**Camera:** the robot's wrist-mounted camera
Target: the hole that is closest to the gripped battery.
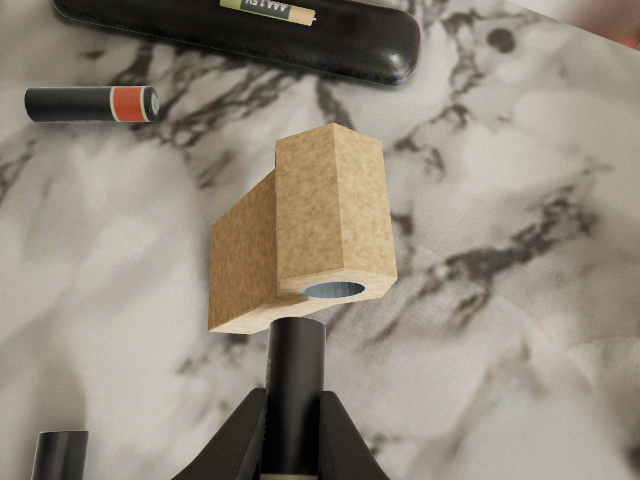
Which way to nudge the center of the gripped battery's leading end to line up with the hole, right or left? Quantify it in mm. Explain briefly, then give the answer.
Leading end at (297, 324), hole at (334, 290)
Gap along the axis ≈ 7.8 mm
Pushed straight in, it lands at (296, 294)
Its miss has a component of 38.2 px left
Scale that way ≈ 3.96 px/mm
Offset = 38.2 / 3.96 = 9.6 mm
Answer: 9.6 mm right
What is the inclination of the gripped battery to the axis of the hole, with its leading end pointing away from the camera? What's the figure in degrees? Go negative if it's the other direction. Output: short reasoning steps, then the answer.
If it were straight, the gripped battery would be seen about 79° from end-on
It's seen about 73° from end-on
Its tail end leans 79 - 73 = 6° closer to the camera, so its leading end points farther from the camera
Answer: 6
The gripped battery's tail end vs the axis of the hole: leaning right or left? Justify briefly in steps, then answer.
Leading end at (297, 324)
30 mm back along its center line: (290, 457)
If it were straight, that would be at (302, 457)
The difference has a component of 11.3 px left
At about 4.52 px/mm, that's 11.3 / 4.52 = 2.5 mm
Its tail end leans asin(2.5 / 30) = 5° that way, so its leading end points right
Answer: Left
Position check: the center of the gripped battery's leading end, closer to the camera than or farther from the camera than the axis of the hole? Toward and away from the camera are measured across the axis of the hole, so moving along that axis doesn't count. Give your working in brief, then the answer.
Leading end at (297, 324), hole at (334, 290)
Gap along the axis ≈ 7.8 mm
Pushed straight in, it lands at (296, 294)
Its miss has a component of 1.7 px farther from the camera
Scale that way ≈ 1.04 px/mm
Offset = 1.7 / 1.04 = 1.6 mm
Answer: Farther
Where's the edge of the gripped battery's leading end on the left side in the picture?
(269, 323)
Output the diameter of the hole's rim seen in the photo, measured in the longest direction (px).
61
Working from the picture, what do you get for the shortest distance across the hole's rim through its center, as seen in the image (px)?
16
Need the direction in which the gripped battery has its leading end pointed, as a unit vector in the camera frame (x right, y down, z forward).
[0.03, -0.89, 0.46]
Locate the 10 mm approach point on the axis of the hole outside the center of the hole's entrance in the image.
(337, 330)
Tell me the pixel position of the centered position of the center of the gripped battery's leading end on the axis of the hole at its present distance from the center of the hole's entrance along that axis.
(336, 321)
